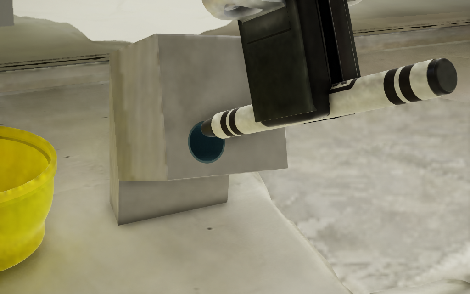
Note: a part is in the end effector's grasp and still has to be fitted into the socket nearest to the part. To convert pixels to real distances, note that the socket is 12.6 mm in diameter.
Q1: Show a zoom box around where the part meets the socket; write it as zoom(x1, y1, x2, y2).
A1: zoom(130, 40, 280, 190)
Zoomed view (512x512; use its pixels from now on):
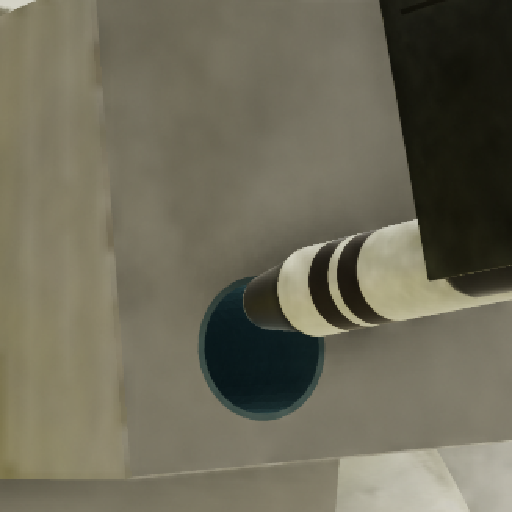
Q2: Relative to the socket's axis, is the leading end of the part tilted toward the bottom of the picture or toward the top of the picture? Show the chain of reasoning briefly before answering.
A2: Leading end at [260, 303]
20 mm back along its center line: [391, 274]
If it were straight, that would be at [379, 288]
The difference has a component of 12.4 px toward the top of the picture
At about 12.08 px/mm, that's 12.4 / 12.08 = 1.0 mm
Its rear end leans asin(1.0 / 20) = 3° that way, so its leading end points toward the bottom of the picture
=> down
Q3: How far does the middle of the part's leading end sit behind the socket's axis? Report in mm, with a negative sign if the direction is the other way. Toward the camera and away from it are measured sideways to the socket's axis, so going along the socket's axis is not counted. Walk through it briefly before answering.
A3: Leading end at [260, 303], socket at [262, 348]
Gap along the axis ≈ 10.6 mm
Pushed straight in, it lands at [205, 310]
Its miss has a component of 52.6 px toward the viewer
Scale that way ≈ 9.26 px/mm
Offset = 52.6 / 9.26 = 5.7 mm
=> -5.7
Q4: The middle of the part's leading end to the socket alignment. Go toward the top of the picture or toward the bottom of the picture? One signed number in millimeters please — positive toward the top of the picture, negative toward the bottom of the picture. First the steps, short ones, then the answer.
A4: Leading end at [260, 303], socket at [262, 348]
Gap along the axis ≈ 10.6 mm
Pushed straight in, it lands at [205, 310]
Its miss has a component of 43.5 px toward the top of the picture
Scale that way ≈ 10.56 px/mm
Offset = 43.5 / 10.56 = 4.1 mm
=> -4.1
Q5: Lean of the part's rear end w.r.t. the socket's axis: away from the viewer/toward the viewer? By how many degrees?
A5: away, 4 deg
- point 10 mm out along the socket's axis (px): [316, 343]
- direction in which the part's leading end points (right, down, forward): [-0.58, 0.10, 0.81]
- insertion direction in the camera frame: [-0.53, 0.04, 0.85]
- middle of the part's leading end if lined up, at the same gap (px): [319, 342]
